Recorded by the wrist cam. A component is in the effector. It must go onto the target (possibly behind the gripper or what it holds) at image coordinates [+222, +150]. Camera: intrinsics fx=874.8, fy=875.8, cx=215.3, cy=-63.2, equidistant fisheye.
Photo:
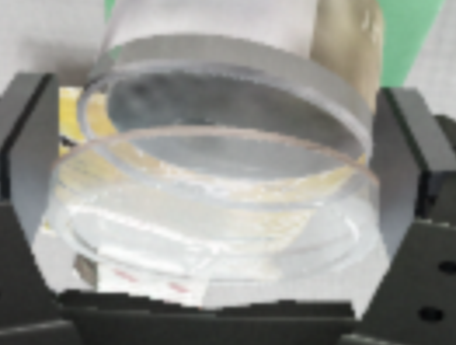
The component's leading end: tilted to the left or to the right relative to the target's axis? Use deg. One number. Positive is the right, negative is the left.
-7.8
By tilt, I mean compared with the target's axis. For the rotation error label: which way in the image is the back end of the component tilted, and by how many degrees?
Right, 7.8°
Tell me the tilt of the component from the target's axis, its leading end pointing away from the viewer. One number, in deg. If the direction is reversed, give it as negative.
-0.7
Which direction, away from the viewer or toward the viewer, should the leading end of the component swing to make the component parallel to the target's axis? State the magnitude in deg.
away, 0.7°
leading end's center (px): [215, 200]
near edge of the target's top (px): [238, 72]
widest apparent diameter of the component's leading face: 340 px
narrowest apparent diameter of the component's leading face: 128 px
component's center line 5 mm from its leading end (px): [213, 225]
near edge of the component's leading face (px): [231, 126]
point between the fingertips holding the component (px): [215, 136]
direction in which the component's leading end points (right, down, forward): [0.05, -0.77, 0.63]
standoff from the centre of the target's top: 10.7 mm
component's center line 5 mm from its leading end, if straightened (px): [210, 225]
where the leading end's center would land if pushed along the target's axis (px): [225, 151]
